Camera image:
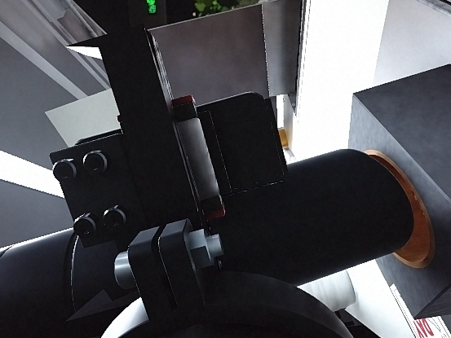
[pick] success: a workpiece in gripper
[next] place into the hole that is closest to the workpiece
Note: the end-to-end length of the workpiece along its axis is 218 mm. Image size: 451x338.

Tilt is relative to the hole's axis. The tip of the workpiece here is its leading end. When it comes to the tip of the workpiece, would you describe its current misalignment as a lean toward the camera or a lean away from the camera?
Away
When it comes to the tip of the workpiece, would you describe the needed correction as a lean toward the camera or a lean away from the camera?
Toward
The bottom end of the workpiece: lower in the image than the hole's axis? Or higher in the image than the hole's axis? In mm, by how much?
higher, 8 mm
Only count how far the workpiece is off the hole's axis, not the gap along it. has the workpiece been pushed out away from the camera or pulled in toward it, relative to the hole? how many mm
pulled in toward the camera, 5 mm
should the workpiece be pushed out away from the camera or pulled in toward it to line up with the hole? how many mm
pushed out away from the camera, 5 mm
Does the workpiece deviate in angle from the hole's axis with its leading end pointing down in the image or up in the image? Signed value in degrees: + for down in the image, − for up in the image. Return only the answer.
-4.9
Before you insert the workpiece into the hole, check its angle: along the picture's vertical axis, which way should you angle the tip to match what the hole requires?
Down
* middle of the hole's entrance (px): (387, 206)
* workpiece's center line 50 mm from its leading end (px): (287, 223)
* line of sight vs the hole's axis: 68.3°
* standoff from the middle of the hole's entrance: 12 mm
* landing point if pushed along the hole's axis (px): (386, 192)
